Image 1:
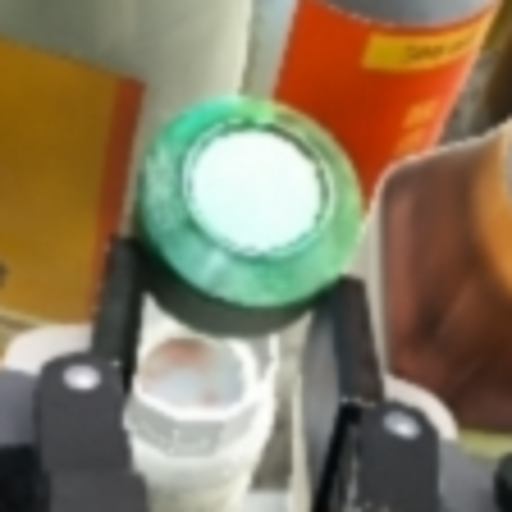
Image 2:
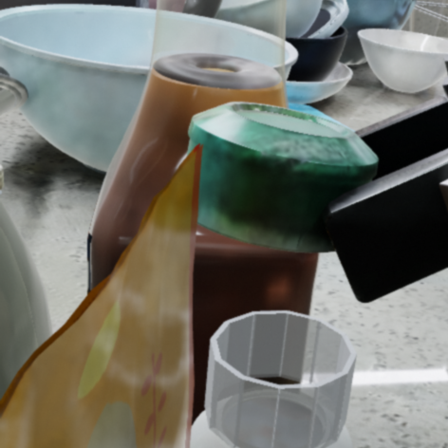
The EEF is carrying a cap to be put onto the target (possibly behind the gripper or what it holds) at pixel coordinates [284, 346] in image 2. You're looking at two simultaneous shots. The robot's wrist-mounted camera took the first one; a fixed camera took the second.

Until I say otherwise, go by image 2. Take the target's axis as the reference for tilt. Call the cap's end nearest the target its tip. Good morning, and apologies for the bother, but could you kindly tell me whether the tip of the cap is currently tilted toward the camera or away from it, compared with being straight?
Toward
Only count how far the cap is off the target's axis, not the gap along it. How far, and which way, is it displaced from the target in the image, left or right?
6.7 mm left
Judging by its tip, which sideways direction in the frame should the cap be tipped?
Right
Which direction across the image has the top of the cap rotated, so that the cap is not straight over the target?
Right
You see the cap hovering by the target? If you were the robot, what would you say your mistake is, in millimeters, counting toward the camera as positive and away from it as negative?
-1.4 mm
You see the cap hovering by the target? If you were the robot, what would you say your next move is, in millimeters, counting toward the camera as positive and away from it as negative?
+1.4 mm
